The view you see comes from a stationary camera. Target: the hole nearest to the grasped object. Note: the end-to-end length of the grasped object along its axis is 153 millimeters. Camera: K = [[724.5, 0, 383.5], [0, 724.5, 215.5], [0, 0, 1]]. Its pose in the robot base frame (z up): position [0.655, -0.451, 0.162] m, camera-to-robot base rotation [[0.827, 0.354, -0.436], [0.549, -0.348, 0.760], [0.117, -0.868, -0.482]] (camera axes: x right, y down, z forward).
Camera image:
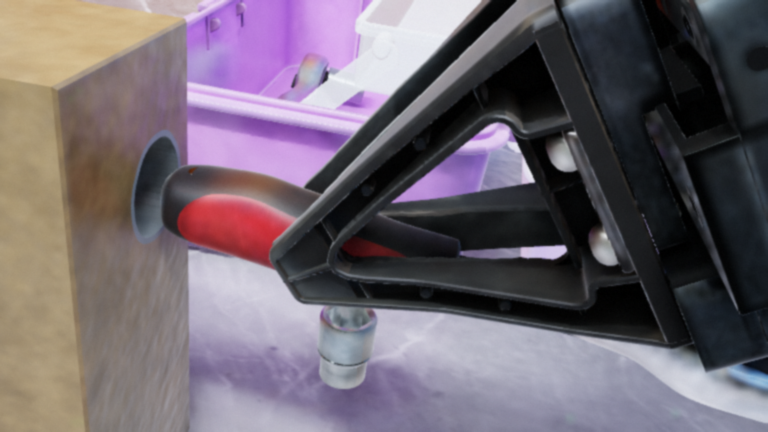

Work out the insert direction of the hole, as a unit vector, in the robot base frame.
[-0.91, -0.41, 0.00]
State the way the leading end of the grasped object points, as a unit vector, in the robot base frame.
[-0.91, -0.40, 0.11]
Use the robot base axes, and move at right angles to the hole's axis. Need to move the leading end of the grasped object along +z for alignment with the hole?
yes
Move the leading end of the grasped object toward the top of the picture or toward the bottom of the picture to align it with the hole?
up
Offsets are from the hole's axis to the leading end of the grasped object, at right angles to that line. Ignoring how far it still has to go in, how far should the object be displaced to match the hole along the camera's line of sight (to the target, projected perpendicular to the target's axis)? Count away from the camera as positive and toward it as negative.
-3 mm
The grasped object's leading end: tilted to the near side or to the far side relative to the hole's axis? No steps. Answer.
near side
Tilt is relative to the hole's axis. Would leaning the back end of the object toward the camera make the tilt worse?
No
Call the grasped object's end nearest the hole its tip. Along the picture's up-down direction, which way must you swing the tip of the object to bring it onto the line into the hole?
Downward
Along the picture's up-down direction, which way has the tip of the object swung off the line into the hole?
Upward
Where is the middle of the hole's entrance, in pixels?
(157, 187)
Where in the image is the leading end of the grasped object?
(166, 192)
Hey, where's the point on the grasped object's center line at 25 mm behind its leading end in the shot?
(269, 222)
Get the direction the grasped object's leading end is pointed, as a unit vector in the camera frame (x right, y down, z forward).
[-0.96, -0.28, 0.04]
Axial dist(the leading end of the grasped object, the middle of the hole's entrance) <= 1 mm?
yes
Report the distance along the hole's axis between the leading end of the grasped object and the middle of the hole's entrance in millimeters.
1 mm
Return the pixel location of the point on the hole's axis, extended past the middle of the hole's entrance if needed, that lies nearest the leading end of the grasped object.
(161, 188)
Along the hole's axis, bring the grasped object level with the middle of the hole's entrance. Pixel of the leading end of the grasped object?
(162, 192)
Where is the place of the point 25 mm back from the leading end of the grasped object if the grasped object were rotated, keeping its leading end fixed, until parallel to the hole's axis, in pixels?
(271, 212)
